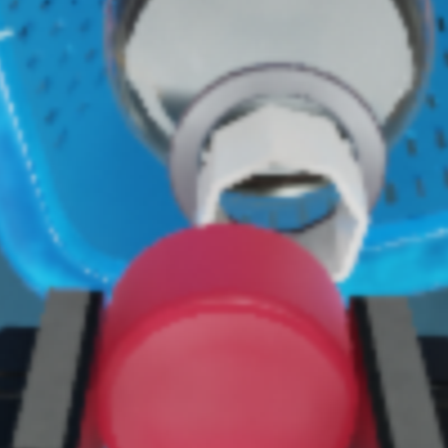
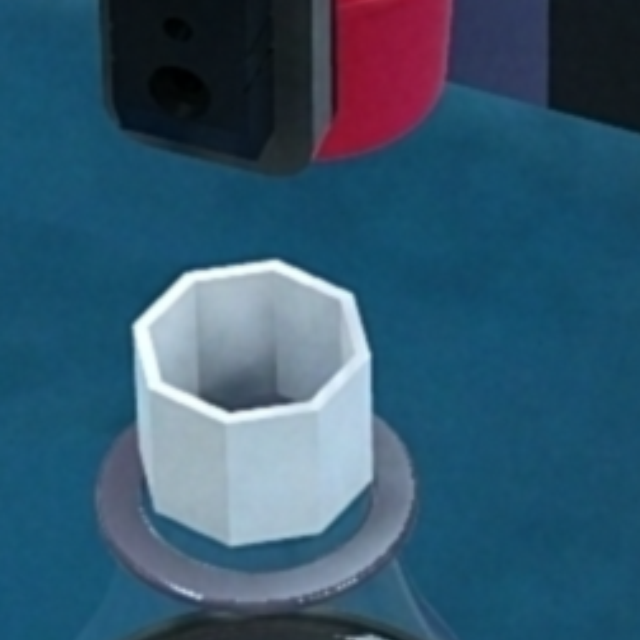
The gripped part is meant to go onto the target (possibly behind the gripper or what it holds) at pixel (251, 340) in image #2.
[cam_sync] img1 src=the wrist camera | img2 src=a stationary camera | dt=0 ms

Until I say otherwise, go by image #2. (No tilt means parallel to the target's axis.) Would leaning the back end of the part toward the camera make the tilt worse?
Yes
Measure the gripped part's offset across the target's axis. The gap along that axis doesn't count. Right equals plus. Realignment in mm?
-5 mm
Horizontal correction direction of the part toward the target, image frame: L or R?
L
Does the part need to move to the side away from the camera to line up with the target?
No
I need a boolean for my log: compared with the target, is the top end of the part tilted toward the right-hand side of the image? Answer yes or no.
yes
